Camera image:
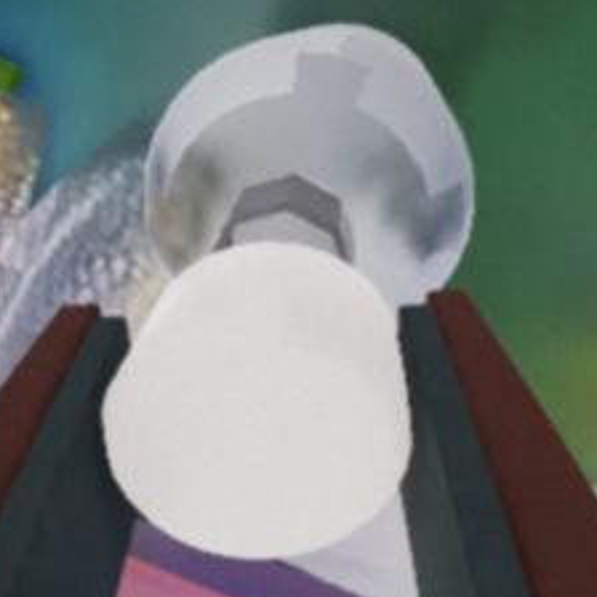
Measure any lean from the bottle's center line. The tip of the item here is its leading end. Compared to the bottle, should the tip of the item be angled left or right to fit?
Right.

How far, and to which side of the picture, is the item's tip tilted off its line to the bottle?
4° to the left

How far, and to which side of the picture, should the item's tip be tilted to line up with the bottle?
4° to the right

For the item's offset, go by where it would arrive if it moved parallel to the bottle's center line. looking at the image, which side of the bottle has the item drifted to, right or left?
right

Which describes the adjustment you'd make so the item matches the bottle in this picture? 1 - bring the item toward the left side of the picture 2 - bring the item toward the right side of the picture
1

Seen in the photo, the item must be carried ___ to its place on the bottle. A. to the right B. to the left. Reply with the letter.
B

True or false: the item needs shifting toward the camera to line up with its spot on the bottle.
False

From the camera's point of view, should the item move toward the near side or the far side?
Toward the far side.

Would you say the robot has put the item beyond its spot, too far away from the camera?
No
